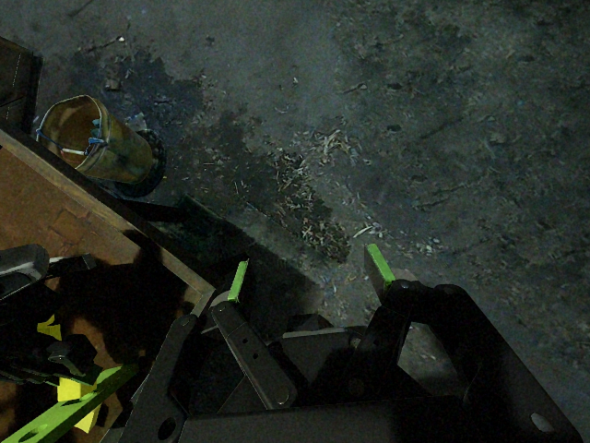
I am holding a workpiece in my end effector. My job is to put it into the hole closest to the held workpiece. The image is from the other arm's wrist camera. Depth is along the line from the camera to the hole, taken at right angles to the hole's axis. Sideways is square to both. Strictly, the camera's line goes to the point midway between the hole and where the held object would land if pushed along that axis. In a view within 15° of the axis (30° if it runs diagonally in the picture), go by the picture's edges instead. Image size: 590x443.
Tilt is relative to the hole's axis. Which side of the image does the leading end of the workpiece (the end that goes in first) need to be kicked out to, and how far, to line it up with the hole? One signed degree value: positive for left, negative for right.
-4.9°
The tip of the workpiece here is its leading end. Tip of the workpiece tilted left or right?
Left
